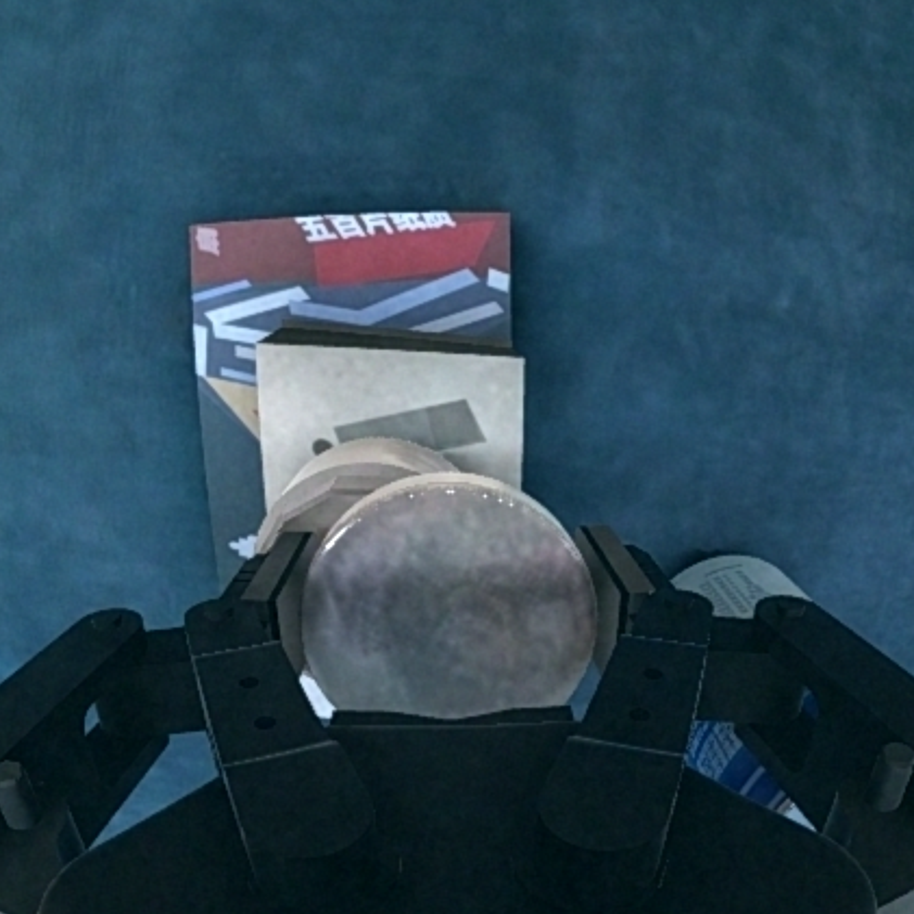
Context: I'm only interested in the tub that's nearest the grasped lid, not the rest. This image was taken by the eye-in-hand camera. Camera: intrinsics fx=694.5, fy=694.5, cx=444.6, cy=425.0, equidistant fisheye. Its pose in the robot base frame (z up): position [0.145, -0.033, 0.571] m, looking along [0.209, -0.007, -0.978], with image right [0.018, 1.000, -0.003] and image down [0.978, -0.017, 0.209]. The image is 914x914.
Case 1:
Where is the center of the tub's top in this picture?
(366, 601)

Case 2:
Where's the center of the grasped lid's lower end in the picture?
(447, 608)

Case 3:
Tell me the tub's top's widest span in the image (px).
240

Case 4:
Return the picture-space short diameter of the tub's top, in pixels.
209

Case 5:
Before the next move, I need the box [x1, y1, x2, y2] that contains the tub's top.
[250, 487, 485, 698]

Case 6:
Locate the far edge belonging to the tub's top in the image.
(357, 699)

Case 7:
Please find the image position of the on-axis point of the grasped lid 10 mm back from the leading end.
(448, 627)

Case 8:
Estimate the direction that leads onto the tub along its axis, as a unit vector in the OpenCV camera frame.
[0.00, -0.21, 0.98]

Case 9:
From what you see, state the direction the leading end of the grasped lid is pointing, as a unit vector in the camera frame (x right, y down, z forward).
[-0.01, -0.12, 0.99]

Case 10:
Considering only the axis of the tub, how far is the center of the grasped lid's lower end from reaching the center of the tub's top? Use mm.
4.6 mm

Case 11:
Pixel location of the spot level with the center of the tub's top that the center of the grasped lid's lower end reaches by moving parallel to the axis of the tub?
(447, 598)

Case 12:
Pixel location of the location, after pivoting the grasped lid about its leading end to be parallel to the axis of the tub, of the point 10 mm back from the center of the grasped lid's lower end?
(447, 631)

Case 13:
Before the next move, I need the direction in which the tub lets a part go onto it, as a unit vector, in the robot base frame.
[0.00, 0.00, -1.00]

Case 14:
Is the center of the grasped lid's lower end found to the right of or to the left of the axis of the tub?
right

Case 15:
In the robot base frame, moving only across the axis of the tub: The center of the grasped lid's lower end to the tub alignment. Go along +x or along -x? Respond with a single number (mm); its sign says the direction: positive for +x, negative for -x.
0.5

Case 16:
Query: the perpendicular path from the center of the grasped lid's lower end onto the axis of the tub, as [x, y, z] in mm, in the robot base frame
[0.5, -17.4, 0.0]

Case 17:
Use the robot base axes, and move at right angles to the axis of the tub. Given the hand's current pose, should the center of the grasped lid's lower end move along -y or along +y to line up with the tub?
-y

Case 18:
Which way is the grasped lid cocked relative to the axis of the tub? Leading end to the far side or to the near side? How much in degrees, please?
5.4° to the far side

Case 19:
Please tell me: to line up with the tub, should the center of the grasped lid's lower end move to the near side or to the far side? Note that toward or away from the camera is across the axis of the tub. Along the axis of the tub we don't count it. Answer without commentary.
far side
